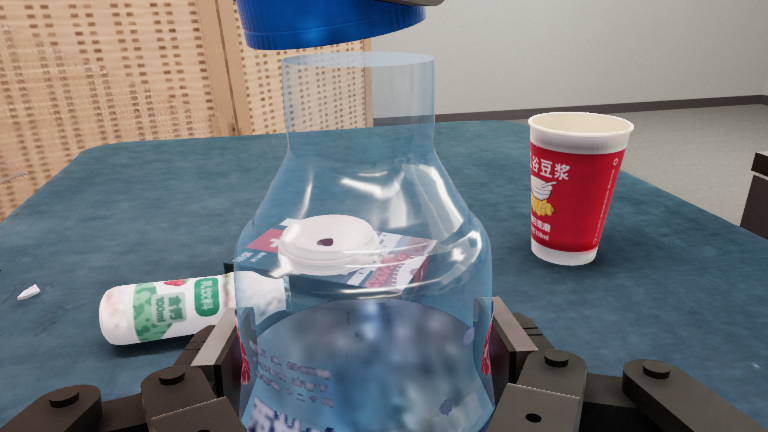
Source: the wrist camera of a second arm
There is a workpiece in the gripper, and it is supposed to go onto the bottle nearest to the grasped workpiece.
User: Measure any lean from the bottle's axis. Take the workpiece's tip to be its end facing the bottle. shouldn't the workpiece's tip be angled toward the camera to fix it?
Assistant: yes
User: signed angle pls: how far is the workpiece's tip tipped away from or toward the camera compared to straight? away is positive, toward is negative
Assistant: +5°
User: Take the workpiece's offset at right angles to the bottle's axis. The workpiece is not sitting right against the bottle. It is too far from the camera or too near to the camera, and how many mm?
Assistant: Too far from the camera, by 6 mm.
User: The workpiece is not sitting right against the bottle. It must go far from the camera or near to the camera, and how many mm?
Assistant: Near to the camera, by 6 mm.
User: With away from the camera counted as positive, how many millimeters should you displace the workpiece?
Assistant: -6 mm
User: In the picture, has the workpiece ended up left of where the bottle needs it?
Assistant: Yes
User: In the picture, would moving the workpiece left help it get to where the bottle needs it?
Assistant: No
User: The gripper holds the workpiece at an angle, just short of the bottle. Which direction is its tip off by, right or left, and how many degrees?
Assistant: Right, 7 degrees
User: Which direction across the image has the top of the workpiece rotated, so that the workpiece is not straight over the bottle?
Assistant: Left
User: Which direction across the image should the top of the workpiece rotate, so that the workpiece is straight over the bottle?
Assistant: Right
